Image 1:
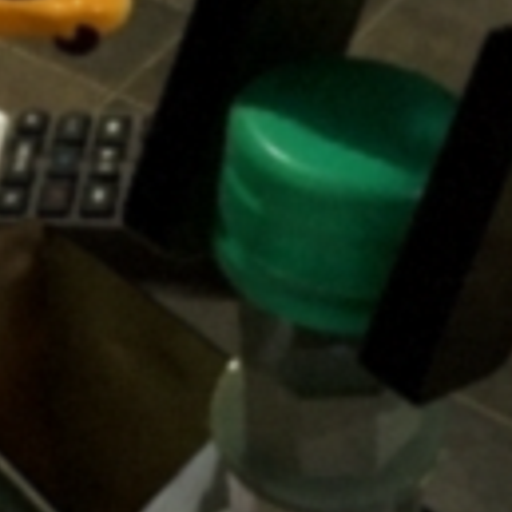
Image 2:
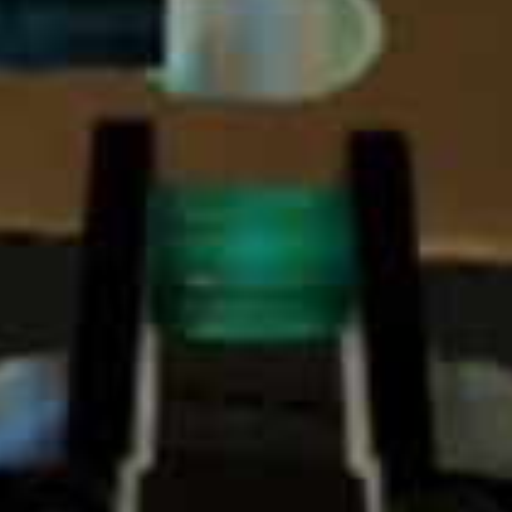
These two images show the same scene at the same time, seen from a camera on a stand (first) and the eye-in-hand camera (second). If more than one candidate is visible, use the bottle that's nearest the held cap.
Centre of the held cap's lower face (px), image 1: (336, 253)
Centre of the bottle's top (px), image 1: (331, 326)
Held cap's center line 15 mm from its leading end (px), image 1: (359, 132)
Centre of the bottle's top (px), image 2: (247, 91)
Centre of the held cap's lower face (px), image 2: (248, 184)
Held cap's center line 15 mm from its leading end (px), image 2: (247, 310)
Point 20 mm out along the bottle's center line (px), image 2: (244, 252)
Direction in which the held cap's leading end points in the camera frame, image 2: [0.01, -0.98, 0.19]
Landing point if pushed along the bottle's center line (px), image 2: (250, 91)
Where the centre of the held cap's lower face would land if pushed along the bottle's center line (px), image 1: (333, 328)

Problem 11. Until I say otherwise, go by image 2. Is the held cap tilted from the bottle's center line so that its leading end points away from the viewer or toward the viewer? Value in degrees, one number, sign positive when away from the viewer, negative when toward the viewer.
11

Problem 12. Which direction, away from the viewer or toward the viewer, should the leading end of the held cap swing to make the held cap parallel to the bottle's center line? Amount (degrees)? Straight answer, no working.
Toward, 11°

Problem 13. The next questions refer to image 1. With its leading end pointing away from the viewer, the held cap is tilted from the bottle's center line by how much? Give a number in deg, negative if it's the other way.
-9

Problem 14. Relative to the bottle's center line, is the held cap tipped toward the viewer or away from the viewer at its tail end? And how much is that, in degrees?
Away, 9°
